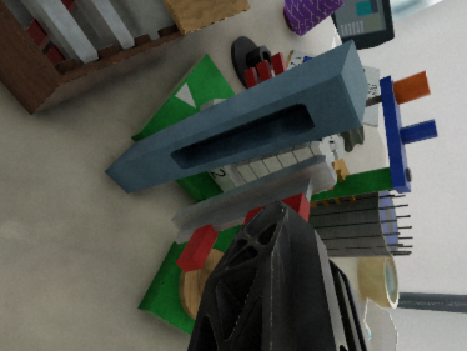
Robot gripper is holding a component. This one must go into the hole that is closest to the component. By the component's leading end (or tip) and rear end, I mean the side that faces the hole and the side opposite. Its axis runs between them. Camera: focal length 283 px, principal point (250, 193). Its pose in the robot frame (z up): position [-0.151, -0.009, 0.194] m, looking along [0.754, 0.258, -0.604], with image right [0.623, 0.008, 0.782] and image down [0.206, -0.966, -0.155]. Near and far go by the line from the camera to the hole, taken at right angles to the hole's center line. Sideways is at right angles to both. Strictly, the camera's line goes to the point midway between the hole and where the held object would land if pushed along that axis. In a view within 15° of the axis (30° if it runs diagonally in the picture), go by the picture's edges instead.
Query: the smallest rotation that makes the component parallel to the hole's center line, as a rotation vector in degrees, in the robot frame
[8, -6, 6]

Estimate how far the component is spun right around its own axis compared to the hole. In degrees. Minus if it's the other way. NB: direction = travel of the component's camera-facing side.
-3

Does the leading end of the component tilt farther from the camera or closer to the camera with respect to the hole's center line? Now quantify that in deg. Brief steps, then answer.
If it were straight, the component would be seen about 52° from end-on
It's seen about 41° from end-on
Its rear end leans 52 - 41 = 11° closer to the camera, so its leading end points farther from the camera
Answer: 11° farther

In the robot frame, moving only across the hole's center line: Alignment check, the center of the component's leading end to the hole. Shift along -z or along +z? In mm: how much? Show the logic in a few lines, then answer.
Move right ≈ -18.2 mm, along [0.70, -0.46, 0.54]
Move farther from the camera ≈ -4.9 mm, along [0.45, -0.30, -0.84]
z: -18.2 × 0.54 + -4.9 × -0.84 = -5.7 mm
Answer: 5.7 mm -z

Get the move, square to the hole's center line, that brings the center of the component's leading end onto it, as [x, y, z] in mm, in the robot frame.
[-15.0, 9.9, -5.8]

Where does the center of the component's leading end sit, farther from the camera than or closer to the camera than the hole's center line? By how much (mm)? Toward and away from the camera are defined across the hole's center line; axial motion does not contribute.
4.9 mm farther

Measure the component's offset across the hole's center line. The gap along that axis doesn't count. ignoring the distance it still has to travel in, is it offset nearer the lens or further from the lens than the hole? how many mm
further from the lens, 4.9 mm

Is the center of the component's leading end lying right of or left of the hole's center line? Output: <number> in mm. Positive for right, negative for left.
18.2

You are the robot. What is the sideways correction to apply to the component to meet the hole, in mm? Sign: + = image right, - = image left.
-18.2 mm

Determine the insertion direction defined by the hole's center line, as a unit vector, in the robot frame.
[0.55, 0.84, 0.00]

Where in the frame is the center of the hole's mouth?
(230, 143)

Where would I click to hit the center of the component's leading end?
(244, 196)

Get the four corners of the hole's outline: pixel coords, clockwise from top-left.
(168, 153), (303, 101), (316, 128), (182, 170)

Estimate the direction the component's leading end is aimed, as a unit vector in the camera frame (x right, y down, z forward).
[0.25, -0.59, 0.77]

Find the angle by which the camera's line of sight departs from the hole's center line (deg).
44

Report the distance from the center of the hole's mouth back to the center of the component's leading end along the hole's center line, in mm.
19.4

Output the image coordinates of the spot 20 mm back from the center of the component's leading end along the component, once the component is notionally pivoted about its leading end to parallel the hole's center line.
(226, 231)

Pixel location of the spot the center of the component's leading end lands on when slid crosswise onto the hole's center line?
(212, 169)

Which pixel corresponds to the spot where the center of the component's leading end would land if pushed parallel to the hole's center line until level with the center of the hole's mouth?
(259, 168)

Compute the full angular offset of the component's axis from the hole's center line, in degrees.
12
